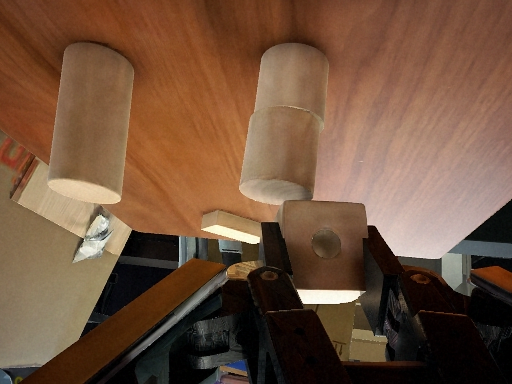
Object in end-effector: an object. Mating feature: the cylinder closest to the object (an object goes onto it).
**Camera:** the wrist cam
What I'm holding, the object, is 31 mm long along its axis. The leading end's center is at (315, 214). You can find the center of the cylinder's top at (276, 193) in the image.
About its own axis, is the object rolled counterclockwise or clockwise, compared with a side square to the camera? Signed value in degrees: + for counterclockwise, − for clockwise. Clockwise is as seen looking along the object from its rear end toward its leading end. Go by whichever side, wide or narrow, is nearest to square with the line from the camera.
-13

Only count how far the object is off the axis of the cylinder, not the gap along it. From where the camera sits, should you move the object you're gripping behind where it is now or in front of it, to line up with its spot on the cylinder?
Behind

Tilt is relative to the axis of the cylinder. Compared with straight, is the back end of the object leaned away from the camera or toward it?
Toward the camera

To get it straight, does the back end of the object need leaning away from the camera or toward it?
Away from the camera

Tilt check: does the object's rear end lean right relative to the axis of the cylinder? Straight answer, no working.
Yes

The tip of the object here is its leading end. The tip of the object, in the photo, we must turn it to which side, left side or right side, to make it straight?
right

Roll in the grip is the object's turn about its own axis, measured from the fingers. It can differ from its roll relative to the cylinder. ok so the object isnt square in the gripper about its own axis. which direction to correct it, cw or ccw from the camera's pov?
ccw

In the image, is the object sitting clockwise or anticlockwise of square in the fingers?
clockwise
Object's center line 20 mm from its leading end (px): (317, 267)
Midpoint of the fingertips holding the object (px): (314, 247)
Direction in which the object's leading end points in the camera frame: [0.01, -0.93, 0.37]
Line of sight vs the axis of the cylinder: 71°
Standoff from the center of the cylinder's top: 8 mm
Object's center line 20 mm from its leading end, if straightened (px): (310, 267)
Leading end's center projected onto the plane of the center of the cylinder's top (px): (316, 194)
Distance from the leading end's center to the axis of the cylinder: 16 mm
